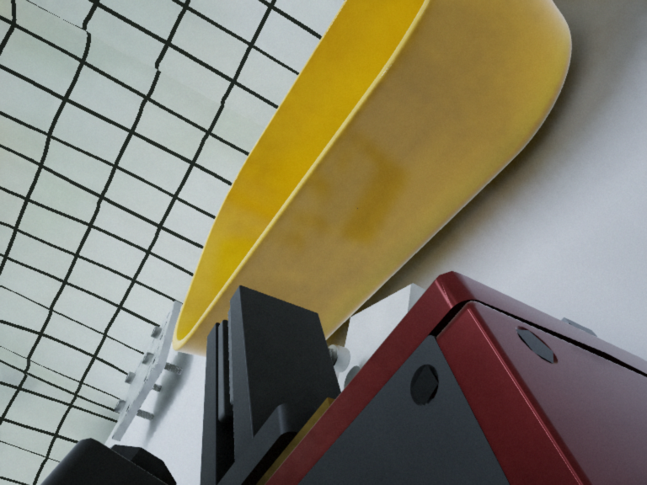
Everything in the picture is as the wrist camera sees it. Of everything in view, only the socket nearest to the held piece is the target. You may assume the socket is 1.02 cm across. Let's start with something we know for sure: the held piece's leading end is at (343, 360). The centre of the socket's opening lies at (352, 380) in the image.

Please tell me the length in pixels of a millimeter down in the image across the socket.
3.0
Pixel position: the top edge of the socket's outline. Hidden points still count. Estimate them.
(357, 365)
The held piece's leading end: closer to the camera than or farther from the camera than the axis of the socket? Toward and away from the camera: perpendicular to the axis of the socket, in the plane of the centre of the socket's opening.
Closer
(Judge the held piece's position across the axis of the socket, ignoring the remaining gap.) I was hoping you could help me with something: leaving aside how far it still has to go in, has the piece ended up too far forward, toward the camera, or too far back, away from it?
forward
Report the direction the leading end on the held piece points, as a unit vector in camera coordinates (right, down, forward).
[0.83, 0.35, 0.44]
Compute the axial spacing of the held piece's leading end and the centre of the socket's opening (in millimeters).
7 mm
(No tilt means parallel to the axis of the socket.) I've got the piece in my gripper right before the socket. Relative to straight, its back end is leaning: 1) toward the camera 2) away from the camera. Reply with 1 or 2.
1
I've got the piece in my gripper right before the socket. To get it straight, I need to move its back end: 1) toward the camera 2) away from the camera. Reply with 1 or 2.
2
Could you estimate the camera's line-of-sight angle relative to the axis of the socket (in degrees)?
62.4 degrees
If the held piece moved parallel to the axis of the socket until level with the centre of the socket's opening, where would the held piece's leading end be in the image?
(360, 367)
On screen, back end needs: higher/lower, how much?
Higher, 6.0°
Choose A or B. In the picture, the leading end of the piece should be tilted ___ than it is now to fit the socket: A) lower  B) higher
A
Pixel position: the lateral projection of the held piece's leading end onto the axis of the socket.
(335, 373)
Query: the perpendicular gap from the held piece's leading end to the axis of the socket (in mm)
5 mm
